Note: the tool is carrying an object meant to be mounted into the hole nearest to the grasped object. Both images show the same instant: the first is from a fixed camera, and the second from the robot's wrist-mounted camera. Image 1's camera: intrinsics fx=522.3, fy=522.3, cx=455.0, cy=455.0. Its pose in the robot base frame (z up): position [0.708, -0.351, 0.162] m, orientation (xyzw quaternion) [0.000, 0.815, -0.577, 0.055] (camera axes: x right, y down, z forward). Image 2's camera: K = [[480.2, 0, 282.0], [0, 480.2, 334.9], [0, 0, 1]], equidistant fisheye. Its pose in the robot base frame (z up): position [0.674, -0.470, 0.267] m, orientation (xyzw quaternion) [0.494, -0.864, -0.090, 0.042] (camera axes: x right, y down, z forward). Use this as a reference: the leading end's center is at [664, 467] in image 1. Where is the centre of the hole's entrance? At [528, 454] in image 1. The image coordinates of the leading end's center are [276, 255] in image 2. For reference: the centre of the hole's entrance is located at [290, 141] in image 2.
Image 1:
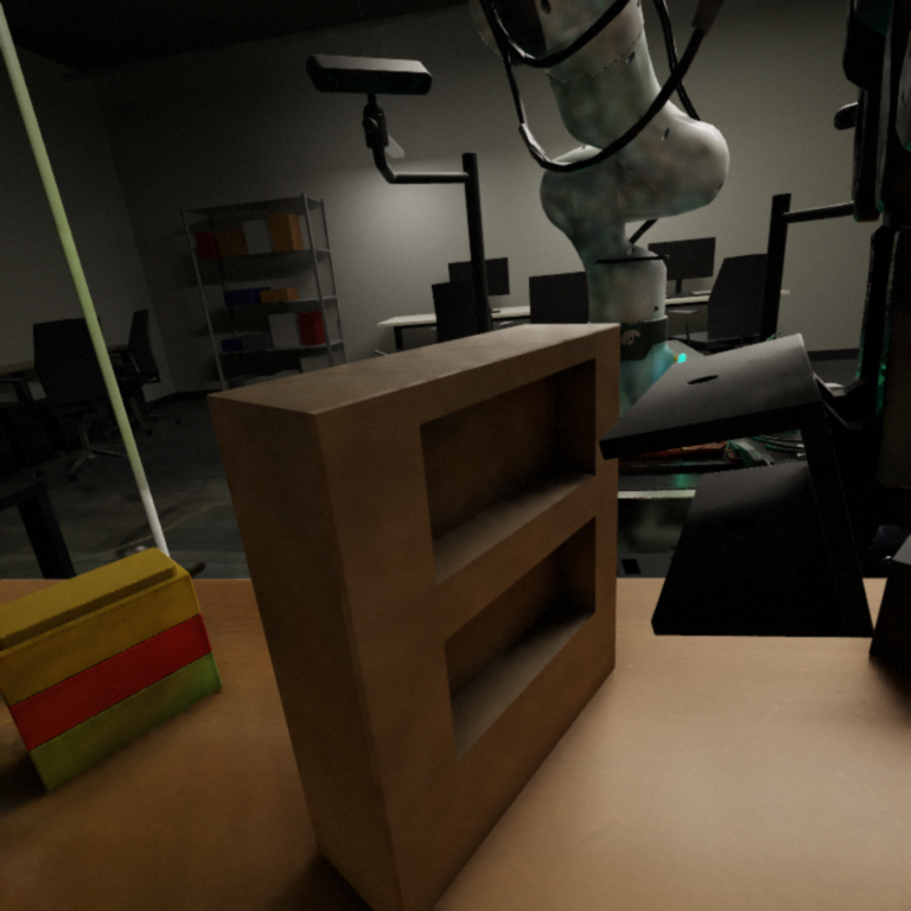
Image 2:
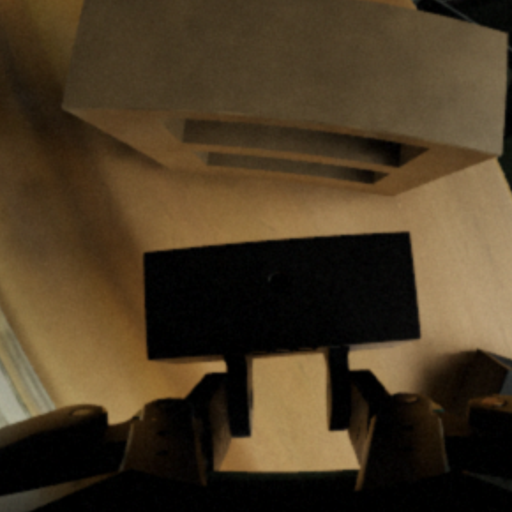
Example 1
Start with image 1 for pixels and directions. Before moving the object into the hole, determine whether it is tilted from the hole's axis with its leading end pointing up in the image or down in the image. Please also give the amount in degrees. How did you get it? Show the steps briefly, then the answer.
Leading end at [664, 467]
30 mm back along its center line: [824, 441]
If it were straight, that would be at [824, 494]
The difference has a component of 52.7 px up in the image
At about 5.22 px/mm, that's 52.7 / 5.22 = 10.1 mm
Its tail end leans asin(10.1 / 30) = 20° that way, so its leading end points down in the image
Answer: down, 20°

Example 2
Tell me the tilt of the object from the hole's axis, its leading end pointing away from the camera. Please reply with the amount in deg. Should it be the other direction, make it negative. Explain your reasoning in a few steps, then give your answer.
If it were straight, the object would be seen about 72° from end-on
It's seen about 77° from end-on
Its tail end leans 77 - 72 = 5° farther from the camera, so its leading end points closer to the camera
Answer: -5

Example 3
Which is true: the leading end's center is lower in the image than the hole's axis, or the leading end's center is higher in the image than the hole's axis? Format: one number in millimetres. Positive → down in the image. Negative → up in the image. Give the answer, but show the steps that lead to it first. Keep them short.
Leading end at [664, 467], hole at [528, 454]
Gap along the axis ≈ 37.0 mm
Pushed straight in, it lands at [527, 445]
Its miss has a component of 9.3 px up in the image
Scale that way ≈ 3.66 px/mm
Offset = 9.3 / 3.66 = 2.5 mm
Answer: -2.5

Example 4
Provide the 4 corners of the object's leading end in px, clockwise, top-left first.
[595, 437], [671, 364], [703, 484], [653, 635]

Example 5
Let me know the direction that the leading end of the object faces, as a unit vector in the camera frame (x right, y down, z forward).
[-0.81, 0.18, 0.56]

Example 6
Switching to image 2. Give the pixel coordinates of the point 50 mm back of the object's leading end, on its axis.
[289, 417]

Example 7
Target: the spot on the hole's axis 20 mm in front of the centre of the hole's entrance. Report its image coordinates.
[283, 202]

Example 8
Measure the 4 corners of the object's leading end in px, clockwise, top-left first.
[141, 251], [409, 231], [384, 261], [171, 278]

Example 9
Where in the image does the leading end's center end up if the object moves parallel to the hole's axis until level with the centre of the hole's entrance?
[290, 139]

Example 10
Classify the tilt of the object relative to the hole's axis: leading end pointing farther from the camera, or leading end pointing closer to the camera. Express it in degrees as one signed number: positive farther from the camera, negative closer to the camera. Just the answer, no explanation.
17

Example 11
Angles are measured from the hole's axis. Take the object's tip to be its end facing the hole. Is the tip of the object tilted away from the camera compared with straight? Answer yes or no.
yes
